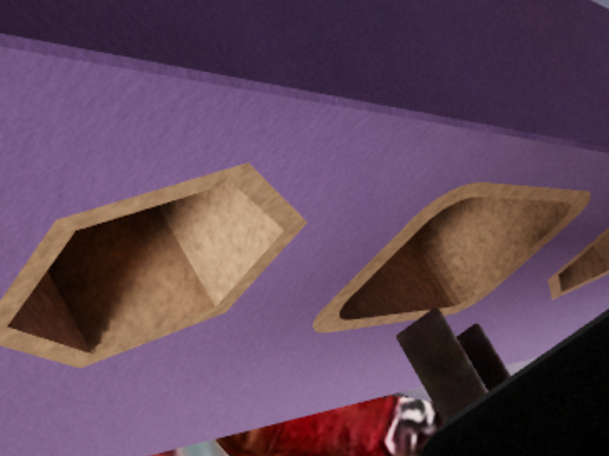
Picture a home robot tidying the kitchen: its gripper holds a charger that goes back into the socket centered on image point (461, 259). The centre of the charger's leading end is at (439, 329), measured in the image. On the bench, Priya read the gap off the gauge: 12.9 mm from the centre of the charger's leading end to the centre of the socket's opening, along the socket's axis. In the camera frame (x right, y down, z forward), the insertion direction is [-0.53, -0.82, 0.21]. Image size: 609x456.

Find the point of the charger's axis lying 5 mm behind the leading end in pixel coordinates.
(459, 363)
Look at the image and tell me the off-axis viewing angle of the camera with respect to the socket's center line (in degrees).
72
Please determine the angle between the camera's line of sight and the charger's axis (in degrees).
71
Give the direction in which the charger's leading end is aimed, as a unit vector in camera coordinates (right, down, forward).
[-0.49, -0.82, 0.28]
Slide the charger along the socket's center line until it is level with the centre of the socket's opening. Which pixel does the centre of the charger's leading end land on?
(385, 244)
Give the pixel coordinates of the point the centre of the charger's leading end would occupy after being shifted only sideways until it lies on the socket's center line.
(508, 330)
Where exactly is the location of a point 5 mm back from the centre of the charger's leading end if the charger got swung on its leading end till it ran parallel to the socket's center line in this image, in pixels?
(460, 363)
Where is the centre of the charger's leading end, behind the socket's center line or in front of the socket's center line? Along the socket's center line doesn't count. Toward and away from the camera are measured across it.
In front
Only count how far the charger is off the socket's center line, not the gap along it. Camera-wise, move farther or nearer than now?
Farther
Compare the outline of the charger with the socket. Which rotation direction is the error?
Clockwise
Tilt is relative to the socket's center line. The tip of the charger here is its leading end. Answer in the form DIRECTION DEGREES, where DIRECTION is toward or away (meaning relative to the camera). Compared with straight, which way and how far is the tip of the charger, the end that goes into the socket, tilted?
away 4
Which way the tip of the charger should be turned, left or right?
It should be turned to the left.
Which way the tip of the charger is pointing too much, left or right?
It points too much to the right.
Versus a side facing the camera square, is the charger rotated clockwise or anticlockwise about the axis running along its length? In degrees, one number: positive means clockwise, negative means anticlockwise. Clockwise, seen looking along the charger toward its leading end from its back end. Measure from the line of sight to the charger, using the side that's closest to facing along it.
-17
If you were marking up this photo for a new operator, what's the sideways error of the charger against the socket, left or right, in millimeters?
Left, 8 mm
